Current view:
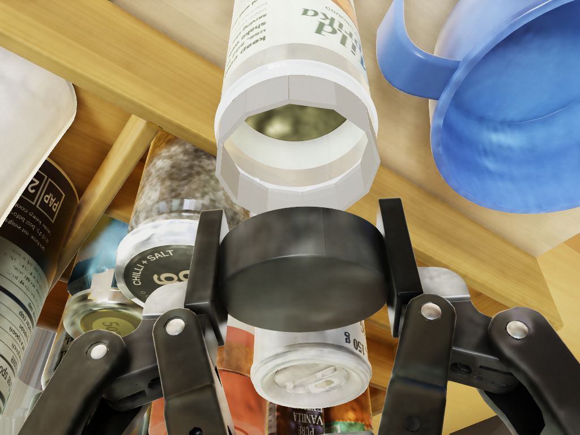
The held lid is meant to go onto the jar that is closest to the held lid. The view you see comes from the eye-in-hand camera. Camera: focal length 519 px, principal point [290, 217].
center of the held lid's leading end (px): [302, 254]
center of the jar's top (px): [296, 168]
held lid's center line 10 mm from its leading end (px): [303, 283]
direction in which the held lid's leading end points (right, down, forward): [-0.02, -0.82, 0.57]
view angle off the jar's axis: 42 degrees
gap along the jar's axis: 6.4 mm
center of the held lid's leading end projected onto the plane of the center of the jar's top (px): [301, 238]
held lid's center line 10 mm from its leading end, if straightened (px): [303, 280]
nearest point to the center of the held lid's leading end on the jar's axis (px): [297, 184]
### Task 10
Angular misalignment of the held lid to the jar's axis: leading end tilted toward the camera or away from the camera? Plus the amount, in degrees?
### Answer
8 degrees toward
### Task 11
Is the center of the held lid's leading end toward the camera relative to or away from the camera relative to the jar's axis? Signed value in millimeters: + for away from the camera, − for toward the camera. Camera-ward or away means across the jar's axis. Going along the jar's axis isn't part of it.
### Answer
+29.9
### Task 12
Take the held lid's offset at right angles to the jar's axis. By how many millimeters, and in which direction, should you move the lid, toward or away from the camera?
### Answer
29.9 mm toward the camera
